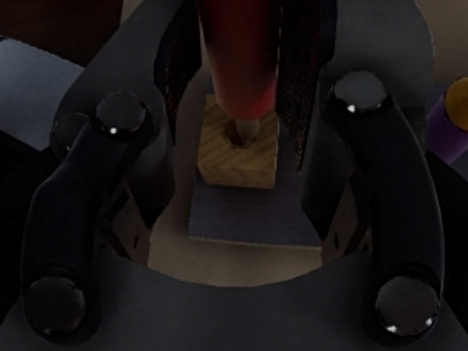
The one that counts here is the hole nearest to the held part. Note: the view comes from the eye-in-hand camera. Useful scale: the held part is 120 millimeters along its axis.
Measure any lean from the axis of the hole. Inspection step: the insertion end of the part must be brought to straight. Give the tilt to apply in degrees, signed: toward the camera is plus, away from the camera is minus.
1.5°

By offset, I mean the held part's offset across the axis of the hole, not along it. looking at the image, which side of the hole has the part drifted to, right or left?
right

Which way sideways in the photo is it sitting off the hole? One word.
right

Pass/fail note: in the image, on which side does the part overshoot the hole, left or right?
Right
